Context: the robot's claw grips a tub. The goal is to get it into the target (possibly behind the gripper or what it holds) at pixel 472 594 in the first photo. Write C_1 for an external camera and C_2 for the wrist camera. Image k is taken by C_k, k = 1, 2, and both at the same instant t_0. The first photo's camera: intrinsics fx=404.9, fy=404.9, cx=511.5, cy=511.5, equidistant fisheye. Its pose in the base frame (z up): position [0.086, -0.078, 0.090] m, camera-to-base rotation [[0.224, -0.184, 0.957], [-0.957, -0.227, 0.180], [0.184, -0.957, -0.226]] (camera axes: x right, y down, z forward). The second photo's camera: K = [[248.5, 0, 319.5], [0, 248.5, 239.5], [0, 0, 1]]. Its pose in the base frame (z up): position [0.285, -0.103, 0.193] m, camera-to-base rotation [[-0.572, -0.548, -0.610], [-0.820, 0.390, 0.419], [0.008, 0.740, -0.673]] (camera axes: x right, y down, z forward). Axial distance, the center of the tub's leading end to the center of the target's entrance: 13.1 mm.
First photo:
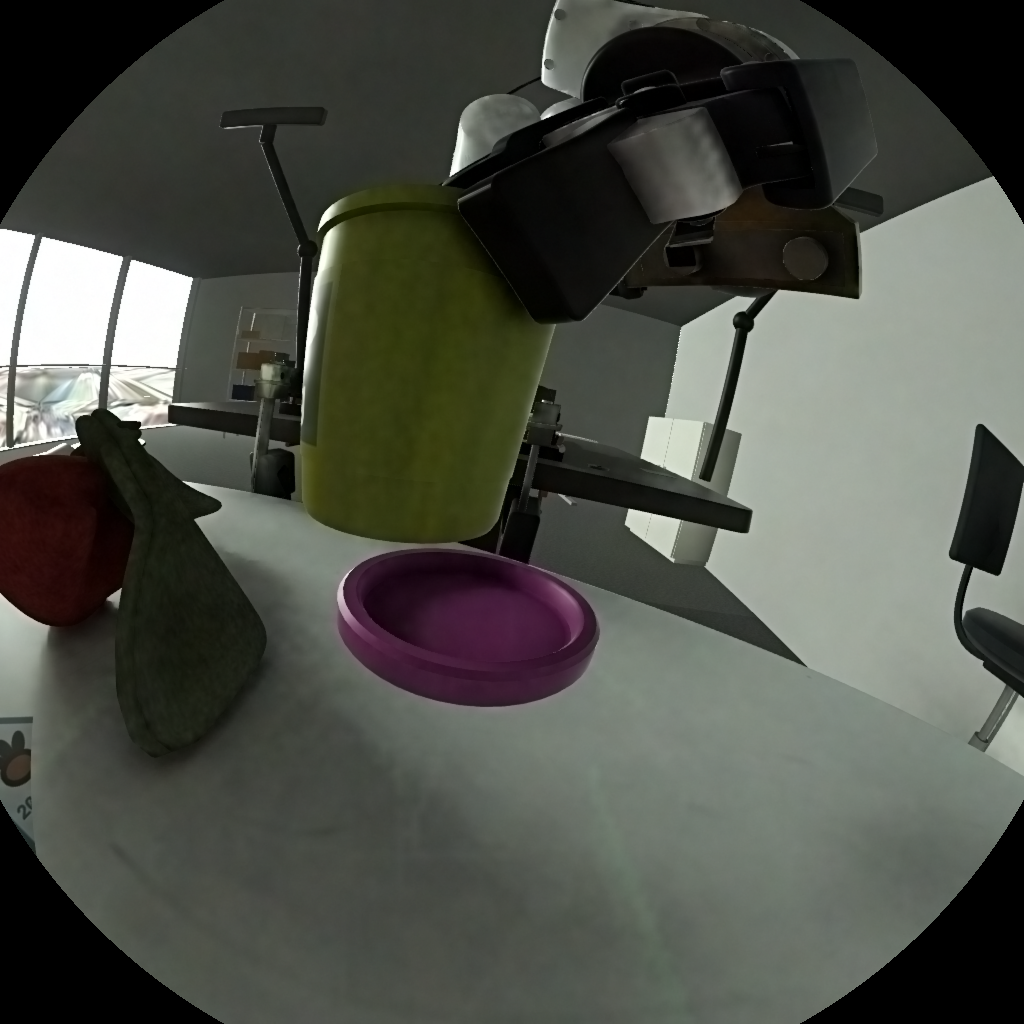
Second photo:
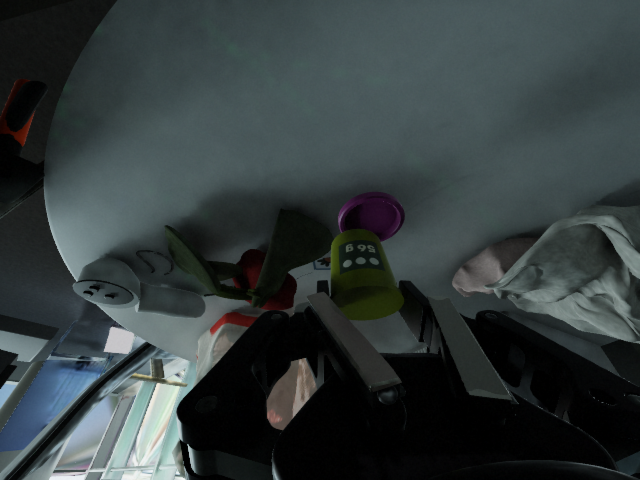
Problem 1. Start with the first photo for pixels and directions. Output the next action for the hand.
Shift the tub 16 mm right and 5 mm toward the camera. Then guide it straight in.
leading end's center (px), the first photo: (400, 510)
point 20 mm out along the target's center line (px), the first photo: (490, 491)
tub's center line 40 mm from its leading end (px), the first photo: (432, 296)
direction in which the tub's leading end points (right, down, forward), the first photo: [-0.17, 0.96, 0.23]
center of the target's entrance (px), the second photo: (371, 223)
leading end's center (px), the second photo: (355, 245)
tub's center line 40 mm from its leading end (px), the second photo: (361, 291)
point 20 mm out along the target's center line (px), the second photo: (375, 242)
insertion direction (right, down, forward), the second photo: [-0.01, -0.74, 0.67]
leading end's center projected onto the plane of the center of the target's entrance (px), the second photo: (353, 232)
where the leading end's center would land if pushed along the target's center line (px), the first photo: (393, 573)

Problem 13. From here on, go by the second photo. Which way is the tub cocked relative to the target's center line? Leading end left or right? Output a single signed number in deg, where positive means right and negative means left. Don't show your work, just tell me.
1
